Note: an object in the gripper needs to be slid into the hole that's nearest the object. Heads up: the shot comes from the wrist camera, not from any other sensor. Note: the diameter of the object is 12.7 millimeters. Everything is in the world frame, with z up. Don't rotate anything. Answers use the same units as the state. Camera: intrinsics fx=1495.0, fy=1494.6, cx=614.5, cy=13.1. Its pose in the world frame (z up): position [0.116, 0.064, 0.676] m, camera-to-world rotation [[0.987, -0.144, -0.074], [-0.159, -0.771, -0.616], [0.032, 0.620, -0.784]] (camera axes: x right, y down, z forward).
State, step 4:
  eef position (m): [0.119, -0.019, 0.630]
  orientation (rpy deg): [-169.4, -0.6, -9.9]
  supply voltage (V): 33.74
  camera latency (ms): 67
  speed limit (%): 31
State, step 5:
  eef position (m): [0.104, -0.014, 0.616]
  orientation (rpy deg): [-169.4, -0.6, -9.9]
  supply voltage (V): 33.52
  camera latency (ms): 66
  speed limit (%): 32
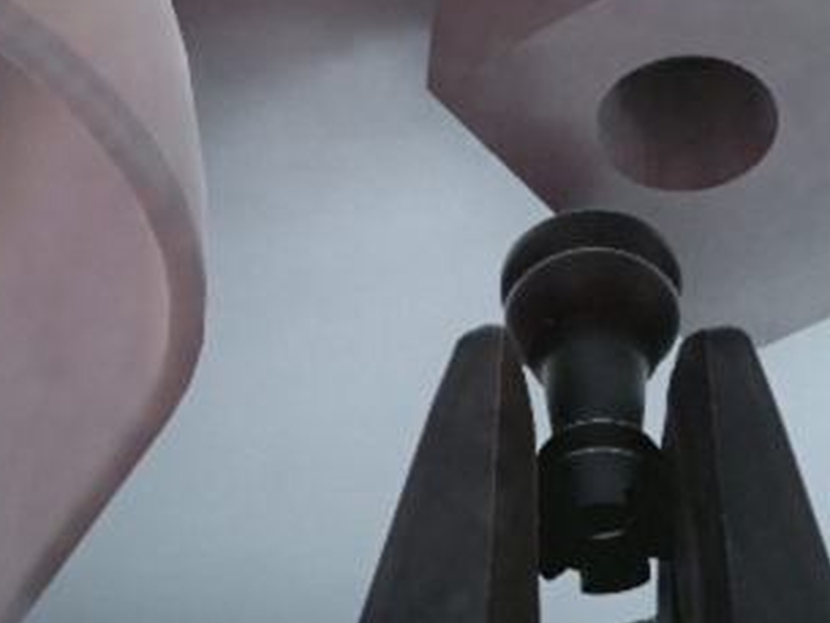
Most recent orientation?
[-169.4, -0.6, -9.9]

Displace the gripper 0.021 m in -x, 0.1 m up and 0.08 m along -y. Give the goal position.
[0.083, -0.094, 0.716]
